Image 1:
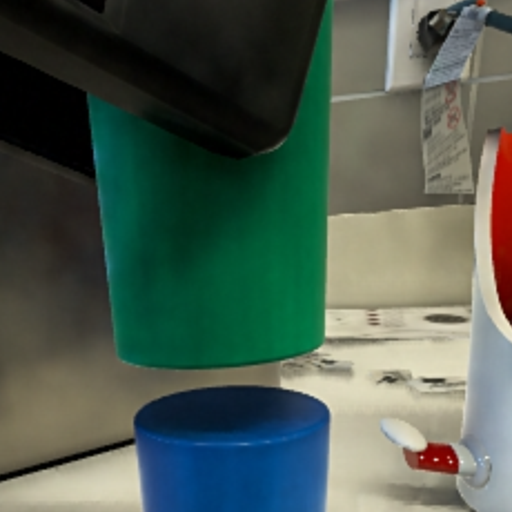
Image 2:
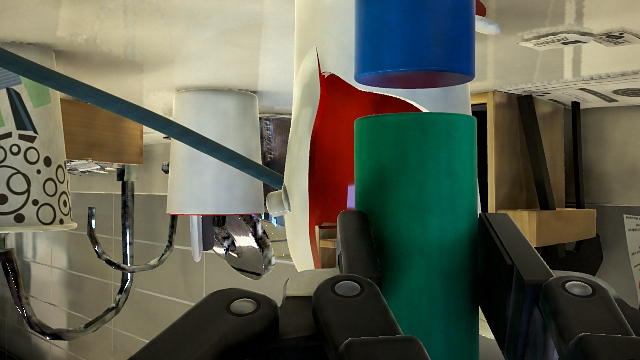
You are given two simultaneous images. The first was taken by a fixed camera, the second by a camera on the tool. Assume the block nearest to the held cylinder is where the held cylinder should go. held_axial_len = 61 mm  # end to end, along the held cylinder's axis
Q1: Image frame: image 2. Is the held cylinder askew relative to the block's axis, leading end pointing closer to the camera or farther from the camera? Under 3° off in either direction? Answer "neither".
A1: neither

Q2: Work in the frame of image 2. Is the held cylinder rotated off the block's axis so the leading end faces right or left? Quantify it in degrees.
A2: left, 1°
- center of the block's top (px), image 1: (229, 408)
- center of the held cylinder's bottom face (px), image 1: (218, 348)
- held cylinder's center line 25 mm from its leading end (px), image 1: (209, 155)
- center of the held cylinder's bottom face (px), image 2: (414, 118)
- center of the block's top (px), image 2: (413, 80)
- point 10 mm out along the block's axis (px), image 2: (413, 121)
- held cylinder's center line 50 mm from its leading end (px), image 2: (416, 323)
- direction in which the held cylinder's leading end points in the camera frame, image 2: [-0.01, -1.00, 0.02]
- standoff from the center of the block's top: 9.5 mm
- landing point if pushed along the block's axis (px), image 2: (414, 79)
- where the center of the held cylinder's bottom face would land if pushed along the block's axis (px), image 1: (220, 410)

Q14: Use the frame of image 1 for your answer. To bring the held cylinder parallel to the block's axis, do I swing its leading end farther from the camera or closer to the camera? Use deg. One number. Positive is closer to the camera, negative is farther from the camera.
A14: 0
